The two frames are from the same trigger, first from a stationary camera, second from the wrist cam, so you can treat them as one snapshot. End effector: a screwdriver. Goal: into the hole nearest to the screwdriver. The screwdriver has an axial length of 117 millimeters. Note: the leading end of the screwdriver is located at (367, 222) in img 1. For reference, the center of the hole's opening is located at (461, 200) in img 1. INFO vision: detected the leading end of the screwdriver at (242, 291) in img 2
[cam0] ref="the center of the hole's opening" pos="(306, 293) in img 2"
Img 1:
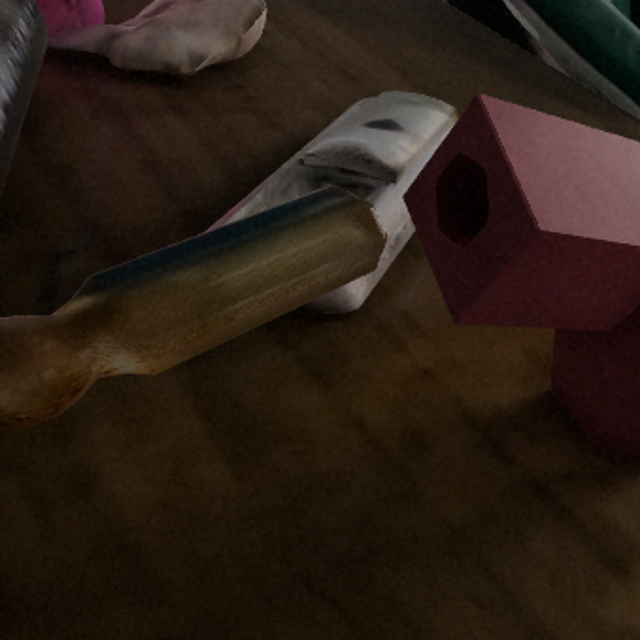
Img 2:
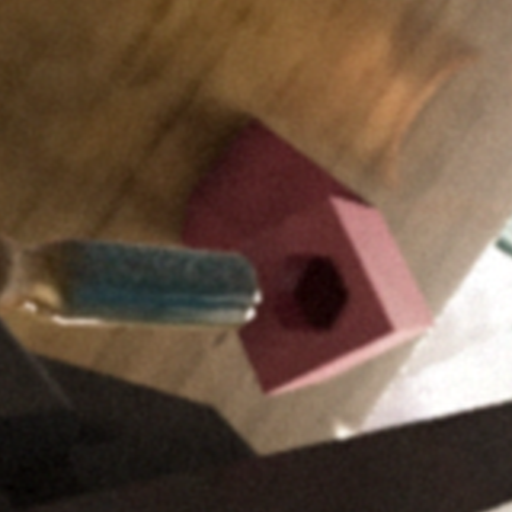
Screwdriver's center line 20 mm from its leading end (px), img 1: (251, 272)
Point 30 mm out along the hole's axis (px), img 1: (284, 168)
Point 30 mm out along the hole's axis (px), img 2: (250, 293)
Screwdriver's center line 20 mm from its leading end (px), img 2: (150, 285)
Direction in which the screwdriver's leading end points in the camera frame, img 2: [0.74, 0.18, 0.64]
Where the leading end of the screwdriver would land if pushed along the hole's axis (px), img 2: (275, 291)
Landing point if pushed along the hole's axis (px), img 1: (464, 236)
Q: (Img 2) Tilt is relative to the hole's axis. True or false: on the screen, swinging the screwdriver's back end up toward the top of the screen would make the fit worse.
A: True
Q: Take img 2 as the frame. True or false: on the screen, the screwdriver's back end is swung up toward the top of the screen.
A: True
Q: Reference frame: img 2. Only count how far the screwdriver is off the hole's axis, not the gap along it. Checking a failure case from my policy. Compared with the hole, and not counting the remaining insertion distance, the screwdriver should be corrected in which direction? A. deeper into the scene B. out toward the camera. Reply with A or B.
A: B
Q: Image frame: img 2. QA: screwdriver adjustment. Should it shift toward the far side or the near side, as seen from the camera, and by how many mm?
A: Near side, 6.1 mm
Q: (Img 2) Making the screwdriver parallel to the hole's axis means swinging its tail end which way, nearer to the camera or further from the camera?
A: Nearer
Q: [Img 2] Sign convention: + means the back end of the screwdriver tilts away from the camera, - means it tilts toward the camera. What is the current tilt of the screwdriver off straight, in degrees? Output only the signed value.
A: +26.9
